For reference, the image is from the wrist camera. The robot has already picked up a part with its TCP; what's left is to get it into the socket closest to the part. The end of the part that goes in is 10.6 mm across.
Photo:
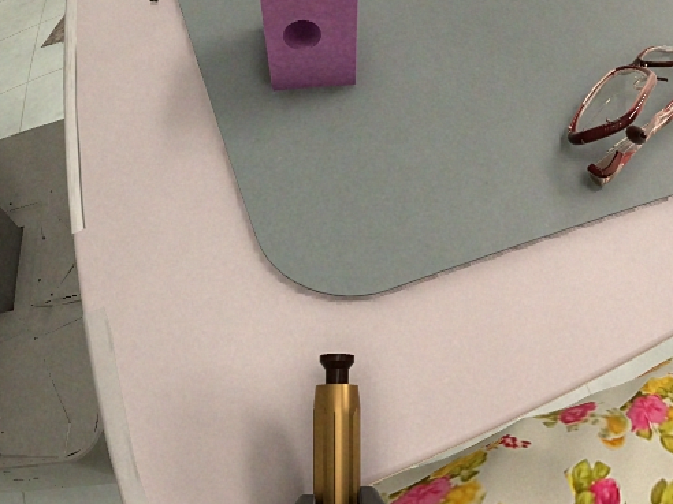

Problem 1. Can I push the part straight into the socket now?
No. Tilt the part's back end 5 degrees right and 12 degrees to the near side, pivoting on its leading end. Shift the part 2.4 mm left and 5.4 mm to the near side. Then push it straight in.
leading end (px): [336, 354]
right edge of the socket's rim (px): [321, 34]
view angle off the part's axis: 83 degrees
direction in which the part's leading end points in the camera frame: [0.00, -0.99, 0.14]
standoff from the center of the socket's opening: 110.3 mm
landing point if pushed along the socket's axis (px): [310, 47]
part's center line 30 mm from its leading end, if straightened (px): [349, 488]
